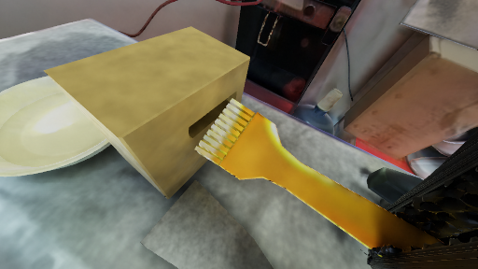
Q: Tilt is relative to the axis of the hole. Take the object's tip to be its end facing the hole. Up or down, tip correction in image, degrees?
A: Up 2.2°

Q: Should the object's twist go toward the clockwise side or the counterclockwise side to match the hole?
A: clockwise

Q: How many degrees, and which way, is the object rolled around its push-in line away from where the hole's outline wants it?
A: 25.6° counterclockwise.

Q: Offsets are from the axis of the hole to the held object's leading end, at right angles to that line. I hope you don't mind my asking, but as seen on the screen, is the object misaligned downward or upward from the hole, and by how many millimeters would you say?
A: Downward, 5 mm

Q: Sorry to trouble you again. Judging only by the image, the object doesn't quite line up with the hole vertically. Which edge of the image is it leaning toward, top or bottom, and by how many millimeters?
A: Bottom, 5 mm

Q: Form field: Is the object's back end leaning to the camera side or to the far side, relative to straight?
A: The back end leans 3.2° to the camera side.

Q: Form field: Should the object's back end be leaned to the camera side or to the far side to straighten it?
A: The back end should be leaned 3.2° to the far side.

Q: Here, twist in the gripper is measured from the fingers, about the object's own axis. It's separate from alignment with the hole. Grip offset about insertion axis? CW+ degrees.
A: -22.3°

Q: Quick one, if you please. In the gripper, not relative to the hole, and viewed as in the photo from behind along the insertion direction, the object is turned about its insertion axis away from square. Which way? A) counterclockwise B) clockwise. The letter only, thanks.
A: A
